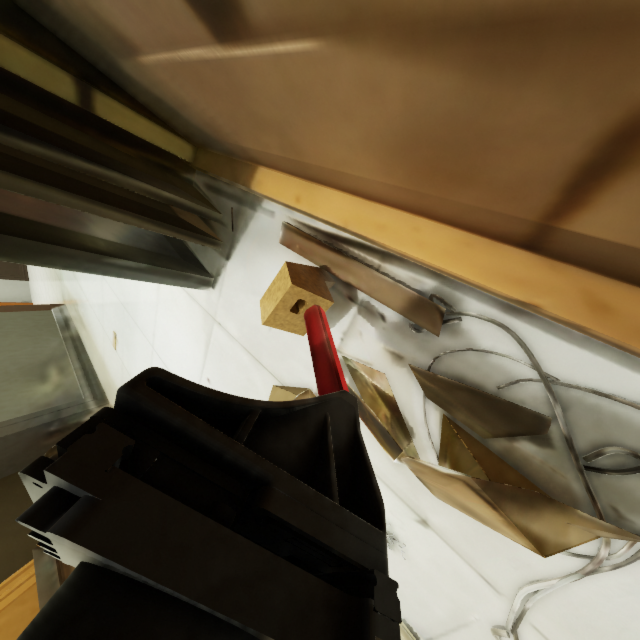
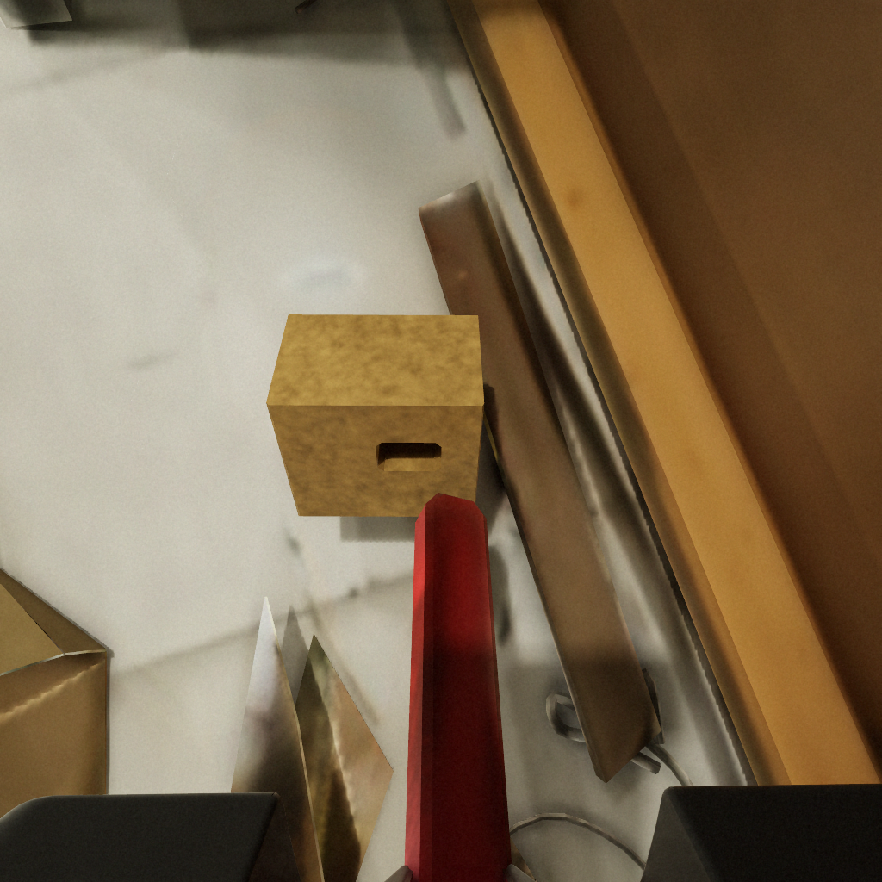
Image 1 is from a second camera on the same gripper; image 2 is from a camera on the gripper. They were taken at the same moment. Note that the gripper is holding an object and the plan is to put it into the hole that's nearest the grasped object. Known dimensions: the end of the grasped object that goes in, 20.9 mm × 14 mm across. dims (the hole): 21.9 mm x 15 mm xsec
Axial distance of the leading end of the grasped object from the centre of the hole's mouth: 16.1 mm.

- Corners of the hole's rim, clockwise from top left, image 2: x=374, y=442, x=441, y=442, x=441, y=471, x=378, y=471
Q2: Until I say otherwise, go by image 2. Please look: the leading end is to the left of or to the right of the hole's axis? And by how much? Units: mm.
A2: Right, 14.0 mm
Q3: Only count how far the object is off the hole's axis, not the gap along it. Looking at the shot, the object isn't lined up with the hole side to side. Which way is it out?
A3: Right
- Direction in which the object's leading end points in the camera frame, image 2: [0.00, -0.69, 0.72]
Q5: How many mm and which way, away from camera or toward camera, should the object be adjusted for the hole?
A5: 5.6 mm toward the camera.
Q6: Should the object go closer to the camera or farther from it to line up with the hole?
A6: Closer
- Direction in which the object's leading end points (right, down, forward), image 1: [-0.17, -0.69, 0.70]
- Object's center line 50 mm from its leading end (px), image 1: x=321, y=345
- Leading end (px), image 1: x=313, y=309
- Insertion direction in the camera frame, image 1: [-0.25, -0.71, 0.65]
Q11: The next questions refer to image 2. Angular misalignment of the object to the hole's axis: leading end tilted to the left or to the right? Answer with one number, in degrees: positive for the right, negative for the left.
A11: +1
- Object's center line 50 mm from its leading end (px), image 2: x=451, y=647
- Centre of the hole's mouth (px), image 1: x=299, y=307
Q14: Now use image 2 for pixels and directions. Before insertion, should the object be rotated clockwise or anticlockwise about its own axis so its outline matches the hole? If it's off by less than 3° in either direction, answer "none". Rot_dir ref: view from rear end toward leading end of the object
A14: Anticlockwise
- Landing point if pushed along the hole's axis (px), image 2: x=449, y=468
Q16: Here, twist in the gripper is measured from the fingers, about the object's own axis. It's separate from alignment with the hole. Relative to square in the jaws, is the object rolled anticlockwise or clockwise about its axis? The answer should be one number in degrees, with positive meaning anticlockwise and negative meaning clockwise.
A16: -21
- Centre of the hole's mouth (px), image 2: x=408, y=457
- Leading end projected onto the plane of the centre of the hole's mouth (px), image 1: x=310, y=300
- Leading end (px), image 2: x=450, y=506
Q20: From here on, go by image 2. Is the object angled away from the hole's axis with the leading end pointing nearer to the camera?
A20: No
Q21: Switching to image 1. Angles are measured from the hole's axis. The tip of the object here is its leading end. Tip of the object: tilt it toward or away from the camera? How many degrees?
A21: Toward, 4°
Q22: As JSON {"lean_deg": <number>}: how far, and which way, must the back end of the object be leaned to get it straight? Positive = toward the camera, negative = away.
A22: {"lean_deg": -4}
